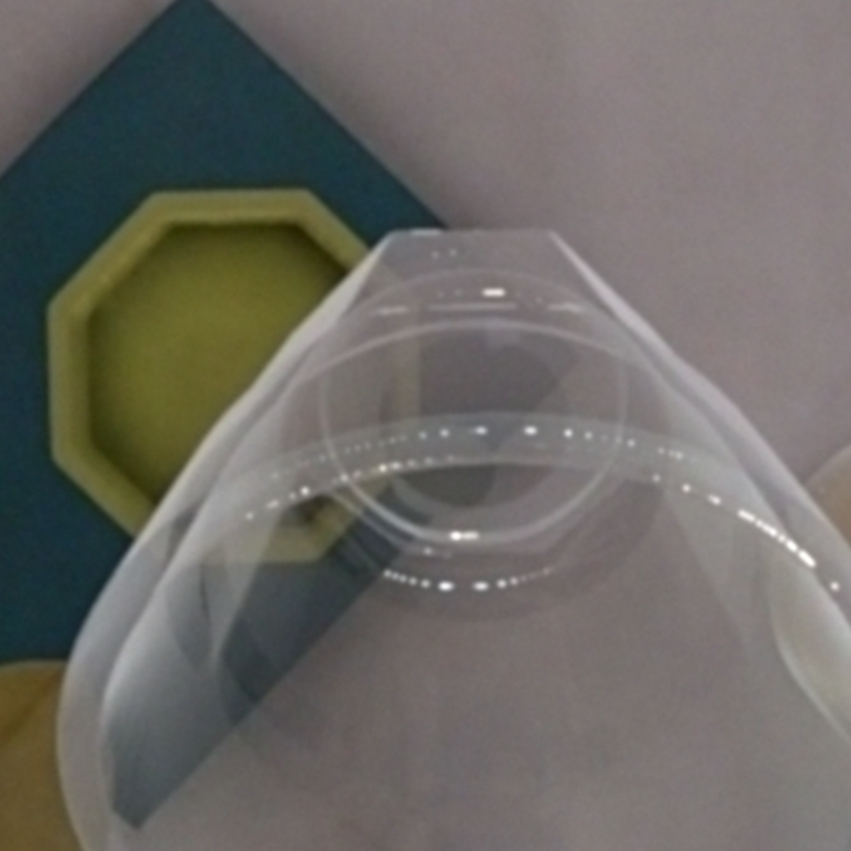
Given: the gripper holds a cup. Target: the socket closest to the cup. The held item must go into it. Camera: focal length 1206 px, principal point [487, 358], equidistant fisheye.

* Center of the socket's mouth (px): [232, 377]
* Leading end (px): [473, 399]
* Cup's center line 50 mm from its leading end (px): [483, 639]
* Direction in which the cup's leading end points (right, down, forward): [-0.03, -0.39, 0.92]
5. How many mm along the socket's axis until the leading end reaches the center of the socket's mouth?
Hard to tell from nearly end-on: probably 19 to 38 mm. A look from the side would settle it.
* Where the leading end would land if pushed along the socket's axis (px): [444, 394]
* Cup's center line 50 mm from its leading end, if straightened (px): [561, 416]
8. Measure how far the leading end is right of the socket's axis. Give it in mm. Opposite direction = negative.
31.0
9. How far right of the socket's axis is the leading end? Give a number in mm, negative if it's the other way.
31.0
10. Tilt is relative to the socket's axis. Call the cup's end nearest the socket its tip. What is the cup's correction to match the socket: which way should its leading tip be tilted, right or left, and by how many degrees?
Left, 7 degrees
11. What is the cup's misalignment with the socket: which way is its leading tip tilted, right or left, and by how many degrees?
Right, 7 degrees
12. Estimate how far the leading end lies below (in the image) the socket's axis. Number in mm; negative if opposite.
2.5
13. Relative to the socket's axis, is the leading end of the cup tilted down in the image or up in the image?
Up
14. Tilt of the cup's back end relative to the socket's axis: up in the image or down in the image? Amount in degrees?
Down, 23°
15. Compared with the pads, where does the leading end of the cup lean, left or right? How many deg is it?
Left, 1°
